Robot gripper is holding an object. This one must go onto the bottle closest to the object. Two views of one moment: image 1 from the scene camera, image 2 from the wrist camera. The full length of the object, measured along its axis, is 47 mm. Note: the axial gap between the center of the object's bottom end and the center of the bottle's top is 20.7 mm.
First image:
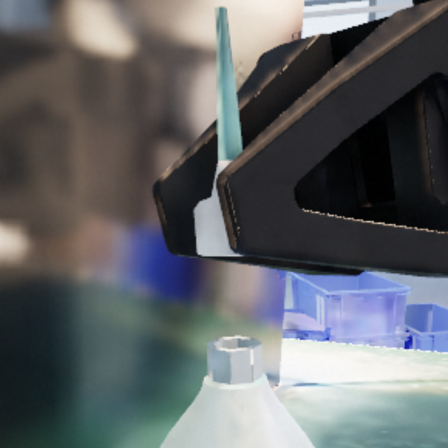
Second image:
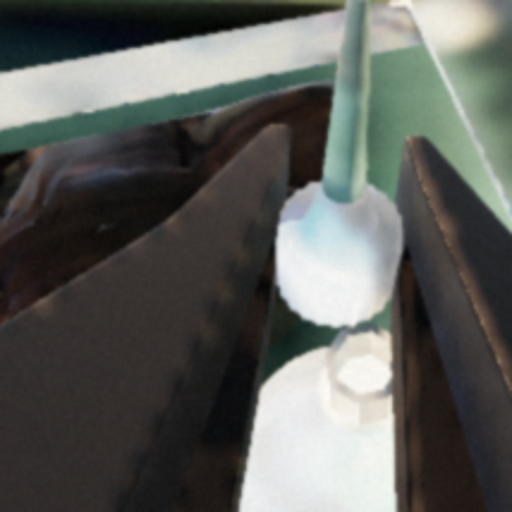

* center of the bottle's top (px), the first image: (234, 343)
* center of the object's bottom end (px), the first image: (237, 253)
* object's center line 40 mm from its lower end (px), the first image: (223, 45)
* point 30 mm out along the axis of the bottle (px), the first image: (230, 206)
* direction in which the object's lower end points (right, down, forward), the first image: [0.04, 0.98, 0.21]
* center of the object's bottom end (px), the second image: (336, 270)
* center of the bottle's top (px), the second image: (365, 361)
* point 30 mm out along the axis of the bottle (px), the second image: (367, 248)
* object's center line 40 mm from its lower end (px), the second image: (355, 47)
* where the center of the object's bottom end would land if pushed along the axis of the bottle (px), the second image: (339, 344)
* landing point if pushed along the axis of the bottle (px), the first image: (239, 349)
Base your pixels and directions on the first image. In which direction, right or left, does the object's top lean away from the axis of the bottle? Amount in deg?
left, 2 degrees
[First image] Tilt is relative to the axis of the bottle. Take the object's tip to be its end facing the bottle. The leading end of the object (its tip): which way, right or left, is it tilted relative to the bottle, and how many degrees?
Right, 2°
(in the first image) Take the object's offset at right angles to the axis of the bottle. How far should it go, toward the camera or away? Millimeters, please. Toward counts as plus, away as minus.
-4.6 mm
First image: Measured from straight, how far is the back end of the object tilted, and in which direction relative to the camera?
3°, away from the camera
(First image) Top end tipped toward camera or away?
away
